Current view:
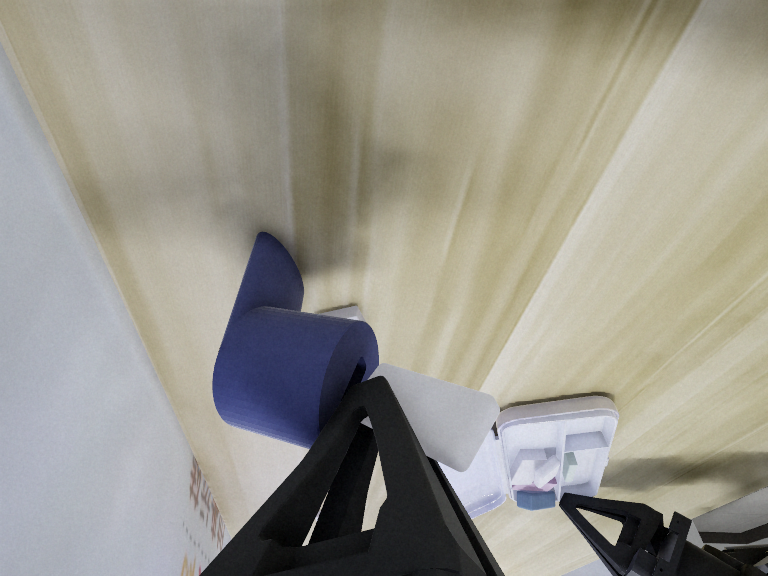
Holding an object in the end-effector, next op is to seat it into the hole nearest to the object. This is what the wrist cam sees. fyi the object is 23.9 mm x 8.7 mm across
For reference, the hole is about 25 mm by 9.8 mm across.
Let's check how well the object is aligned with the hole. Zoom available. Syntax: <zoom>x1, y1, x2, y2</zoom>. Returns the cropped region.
<zoom>280, 250, 570, 540</zoom>
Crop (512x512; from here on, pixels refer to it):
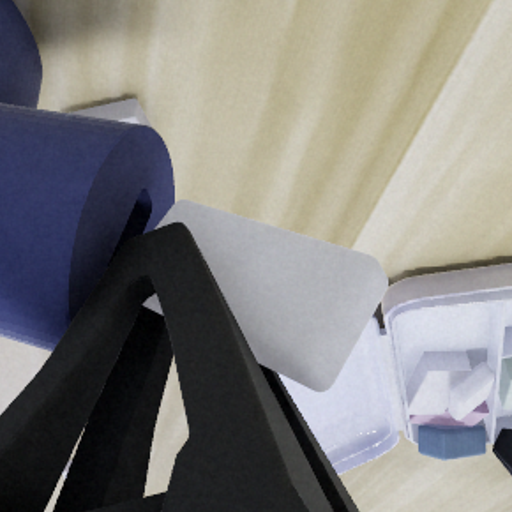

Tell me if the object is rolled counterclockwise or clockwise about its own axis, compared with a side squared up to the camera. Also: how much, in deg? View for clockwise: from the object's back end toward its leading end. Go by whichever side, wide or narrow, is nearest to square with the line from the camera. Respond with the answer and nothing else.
clockwise, 23°

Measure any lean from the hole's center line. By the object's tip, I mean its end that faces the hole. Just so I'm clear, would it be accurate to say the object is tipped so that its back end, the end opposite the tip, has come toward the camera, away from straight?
Yes

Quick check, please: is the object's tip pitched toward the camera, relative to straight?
No

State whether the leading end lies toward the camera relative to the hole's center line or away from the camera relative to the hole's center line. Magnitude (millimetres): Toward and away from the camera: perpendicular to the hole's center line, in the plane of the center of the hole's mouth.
toward, 0.4 mm

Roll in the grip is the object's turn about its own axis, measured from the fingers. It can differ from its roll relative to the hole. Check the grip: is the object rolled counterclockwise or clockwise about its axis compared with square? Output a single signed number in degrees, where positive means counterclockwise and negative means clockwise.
-1

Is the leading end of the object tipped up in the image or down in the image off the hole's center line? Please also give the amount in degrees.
up, 6°

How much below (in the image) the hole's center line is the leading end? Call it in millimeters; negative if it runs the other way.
-0.2
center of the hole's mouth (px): [129, 241]
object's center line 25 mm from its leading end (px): [236, 278]
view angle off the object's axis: 42°
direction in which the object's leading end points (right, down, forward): [-0.66, -0.06, 0.75]
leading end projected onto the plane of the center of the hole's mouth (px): [128, 240]
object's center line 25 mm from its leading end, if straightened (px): [265, 270]
